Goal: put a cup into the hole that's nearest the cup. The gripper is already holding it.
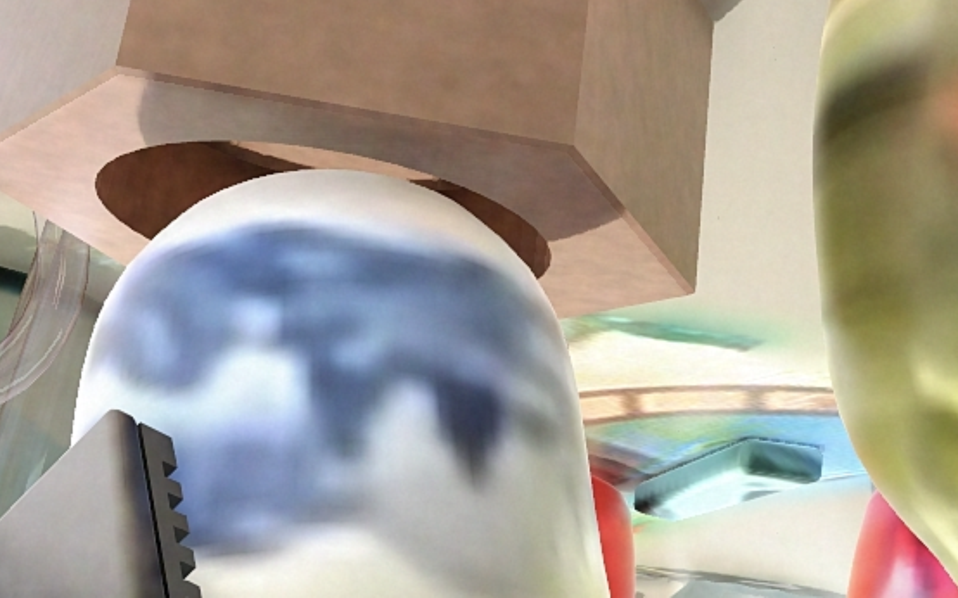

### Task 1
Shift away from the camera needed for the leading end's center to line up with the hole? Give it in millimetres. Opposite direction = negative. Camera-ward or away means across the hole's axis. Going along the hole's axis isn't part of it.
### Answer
14
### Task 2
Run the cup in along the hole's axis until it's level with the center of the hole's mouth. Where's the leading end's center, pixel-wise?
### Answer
[337, 199]
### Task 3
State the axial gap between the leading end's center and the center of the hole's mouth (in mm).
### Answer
8
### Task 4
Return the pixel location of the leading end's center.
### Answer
[326, 259]
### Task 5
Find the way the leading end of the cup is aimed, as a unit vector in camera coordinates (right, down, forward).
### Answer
[0.02, -0.76, 0.65]
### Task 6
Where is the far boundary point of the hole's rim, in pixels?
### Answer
[310, 290]
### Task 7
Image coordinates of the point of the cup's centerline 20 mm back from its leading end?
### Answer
[327, 403]
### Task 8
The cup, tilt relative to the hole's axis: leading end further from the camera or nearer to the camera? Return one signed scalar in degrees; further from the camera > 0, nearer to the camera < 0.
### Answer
17
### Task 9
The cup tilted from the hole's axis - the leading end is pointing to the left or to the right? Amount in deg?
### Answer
8° left
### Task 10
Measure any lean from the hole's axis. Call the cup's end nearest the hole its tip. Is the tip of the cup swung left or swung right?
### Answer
It's swung left.
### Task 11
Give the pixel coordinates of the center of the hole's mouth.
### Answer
[319, 230]
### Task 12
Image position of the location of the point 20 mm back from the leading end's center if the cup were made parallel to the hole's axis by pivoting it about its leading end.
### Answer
[300, 417]
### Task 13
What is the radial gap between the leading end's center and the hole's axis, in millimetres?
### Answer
14
